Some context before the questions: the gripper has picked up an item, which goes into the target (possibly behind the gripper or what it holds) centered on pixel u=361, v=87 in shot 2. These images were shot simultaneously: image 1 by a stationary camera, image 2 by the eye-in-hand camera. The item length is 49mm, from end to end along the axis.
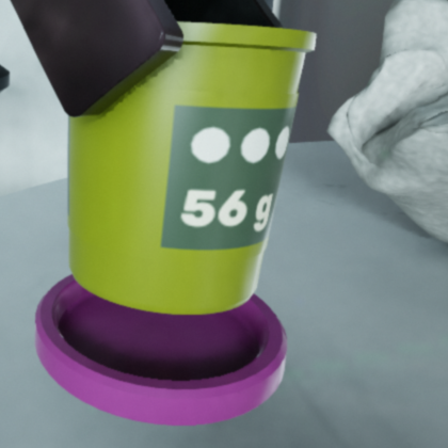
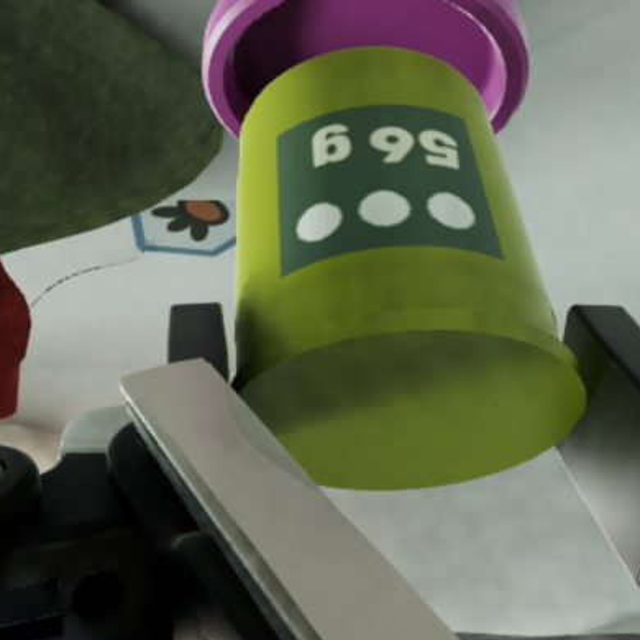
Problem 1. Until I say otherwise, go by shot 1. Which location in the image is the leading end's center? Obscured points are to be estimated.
(159, 275)
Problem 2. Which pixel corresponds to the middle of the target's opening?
(157, 313)
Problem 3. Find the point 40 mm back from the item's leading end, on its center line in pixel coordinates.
(176, 77)
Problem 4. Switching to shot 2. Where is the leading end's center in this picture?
(361, 130)
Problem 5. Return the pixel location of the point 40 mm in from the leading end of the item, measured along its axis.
(382, 359)
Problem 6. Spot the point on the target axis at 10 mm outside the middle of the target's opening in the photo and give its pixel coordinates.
(359, 138)
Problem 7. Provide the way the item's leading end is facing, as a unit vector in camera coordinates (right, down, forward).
[0.00, -0.87, 0.50]
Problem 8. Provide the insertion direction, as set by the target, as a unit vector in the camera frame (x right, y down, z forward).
[0.11, -0.88, 0.47]
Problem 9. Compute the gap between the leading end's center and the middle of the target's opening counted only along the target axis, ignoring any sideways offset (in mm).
8.3 mm
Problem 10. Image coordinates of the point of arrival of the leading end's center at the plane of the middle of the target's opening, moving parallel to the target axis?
(363, 87)
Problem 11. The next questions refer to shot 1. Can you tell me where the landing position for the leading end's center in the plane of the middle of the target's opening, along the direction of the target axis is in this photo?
(157, 312)
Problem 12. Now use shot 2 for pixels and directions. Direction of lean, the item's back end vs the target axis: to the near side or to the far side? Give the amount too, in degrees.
Near side, 1°
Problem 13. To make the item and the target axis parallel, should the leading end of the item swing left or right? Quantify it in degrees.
Right, 6°
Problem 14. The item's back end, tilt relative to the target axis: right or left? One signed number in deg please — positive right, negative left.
6
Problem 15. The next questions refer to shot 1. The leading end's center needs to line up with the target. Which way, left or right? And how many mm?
Left, 0.1 mm
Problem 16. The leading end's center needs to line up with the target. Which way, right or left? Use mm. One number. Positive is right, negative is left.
-0.1
